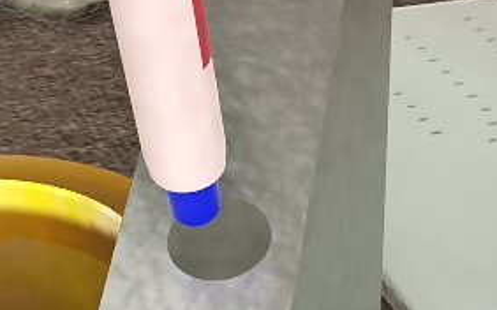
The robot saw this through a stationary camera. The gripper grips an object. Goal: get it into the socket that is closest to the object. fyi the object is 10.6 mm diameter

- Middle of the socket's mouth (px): (219,238)
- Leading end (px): (196,211)
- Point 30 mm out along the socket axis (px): (184,80)
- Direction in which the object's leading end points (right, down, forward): [0.08, 0.65, 0.76]
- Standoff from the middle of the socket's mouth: 2.8 mm
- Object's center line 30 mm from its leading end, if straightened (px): (158,49)

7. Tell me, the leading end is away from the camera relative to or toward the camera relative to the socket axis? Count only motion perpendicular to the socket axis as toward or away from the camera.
Away

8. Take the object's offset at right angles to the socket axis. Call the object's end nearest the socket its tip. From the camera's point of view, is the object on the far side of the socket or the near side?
The far side

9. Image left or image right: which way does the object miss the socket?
Image left

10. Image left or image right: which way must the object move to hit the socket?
Image right

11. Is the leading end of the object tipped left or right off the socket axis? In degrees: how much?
Left, 2°

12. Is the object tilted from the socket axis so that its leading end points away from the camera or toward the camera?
Toward

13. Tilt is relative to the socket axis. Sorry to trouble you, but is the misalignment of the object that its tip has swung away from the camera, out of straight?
No
